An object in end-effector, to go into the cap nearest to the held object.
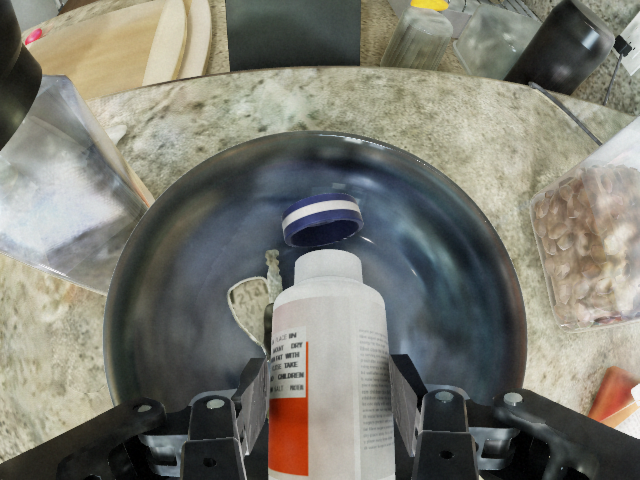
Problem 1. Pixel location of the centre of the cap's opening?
(324, 234)
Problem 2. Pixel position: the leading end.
(328, 266)
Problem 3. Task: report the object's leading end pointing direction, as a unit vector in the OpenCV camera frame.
[-0.01, -0.85, 0.53]
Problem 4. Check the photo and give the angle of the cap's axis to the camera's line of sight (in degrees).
72 deg
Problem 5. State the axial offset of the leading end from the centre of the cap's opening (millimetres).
15.9 mm
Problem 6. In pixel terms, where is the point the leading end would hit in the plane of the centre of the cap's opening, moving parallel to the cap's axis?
(321, 234)
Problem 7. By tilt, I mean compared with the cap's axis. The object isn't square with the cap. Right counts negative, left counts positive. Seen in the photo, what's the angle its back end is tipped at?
10°
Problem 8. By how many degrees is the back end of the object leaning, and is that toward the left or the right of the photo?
10°, toward the left.
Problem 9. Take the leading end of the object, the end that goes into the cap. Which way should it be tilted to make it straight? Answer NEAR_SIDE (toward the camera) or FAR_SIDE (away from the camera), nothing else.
NEAR_SIDE
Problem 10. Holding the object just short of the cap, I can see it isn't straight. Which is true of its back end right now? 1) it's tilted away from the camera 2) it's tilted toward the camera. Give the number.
2
